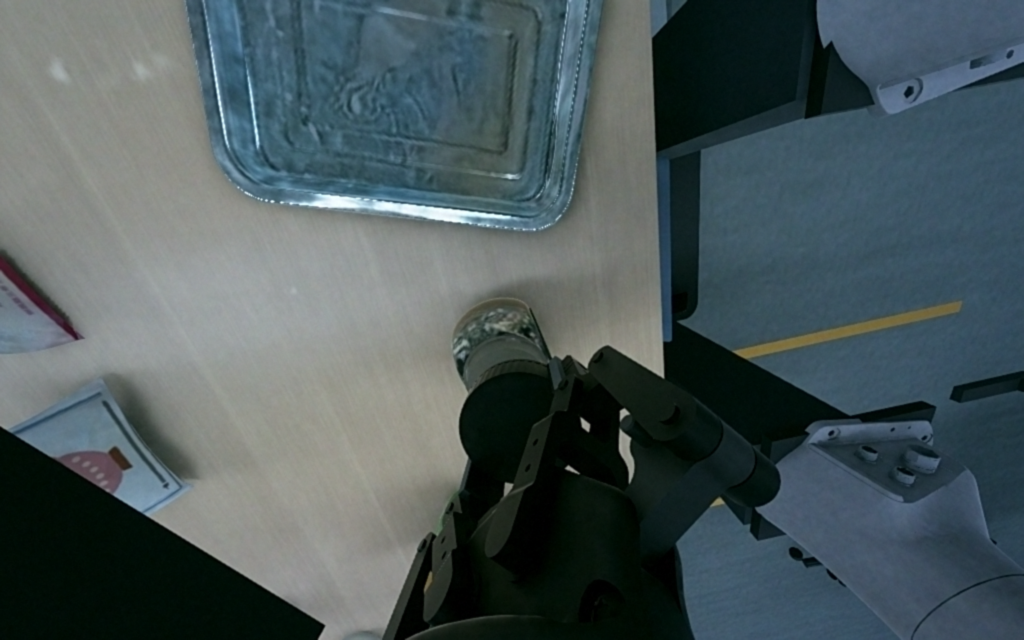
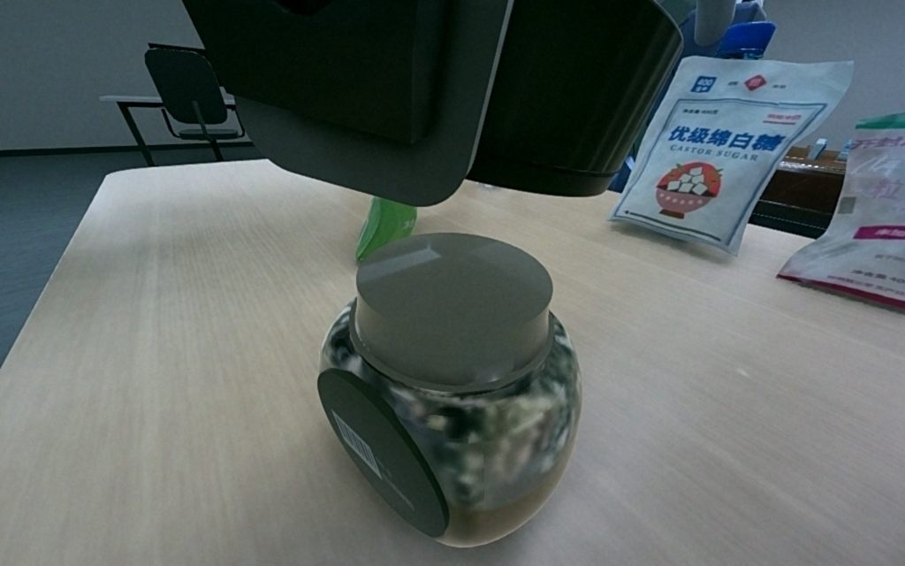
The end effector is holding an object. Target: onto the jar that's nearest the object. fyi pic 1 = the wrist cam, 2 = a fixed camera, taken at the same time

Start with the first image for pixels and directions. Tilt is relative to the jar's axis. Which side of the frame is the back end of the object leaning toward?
Left
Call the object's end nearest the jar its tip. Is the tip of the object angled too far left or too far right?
Too far right
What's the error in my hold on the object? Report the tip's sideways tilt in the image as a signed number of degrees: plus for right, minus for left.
7.6°
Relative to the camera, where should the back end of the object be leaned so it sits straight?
Away from the camera
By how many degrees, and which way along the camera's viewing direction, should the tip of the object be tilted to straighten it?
9.0° toward the camera
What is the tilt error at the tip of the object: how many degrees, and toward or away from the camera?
9.0° away from the camera
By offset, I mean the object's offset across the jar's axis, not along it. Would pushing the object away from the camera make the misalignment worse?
No
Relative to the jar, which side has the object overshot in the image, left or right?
Right
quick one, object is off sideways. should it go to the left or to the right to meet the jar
to the left
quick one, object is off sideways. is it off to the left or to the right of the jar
to the right
